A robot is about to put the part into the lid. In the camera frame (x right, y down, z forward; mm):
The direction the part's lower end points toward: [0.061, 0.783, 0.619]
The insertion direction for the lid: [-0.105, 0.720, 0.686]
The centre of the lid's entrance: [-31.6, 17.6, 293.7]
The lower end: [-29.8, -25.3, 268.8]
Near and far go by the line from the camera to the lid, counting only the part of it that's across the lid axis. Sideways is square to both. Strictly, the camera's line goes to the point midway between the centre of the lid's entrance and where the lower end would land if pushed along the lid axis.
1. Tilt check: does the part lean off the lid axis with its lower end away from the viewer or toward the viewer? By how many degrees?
toward, 6°

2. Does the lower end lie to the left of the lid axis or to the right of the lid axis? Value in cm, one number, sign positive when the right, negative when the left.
-0.26

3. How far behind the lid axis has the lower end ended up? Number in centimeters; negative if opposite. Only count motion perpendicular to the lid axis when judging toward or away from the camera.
1.17

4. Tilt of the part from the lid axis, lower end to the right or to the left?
right
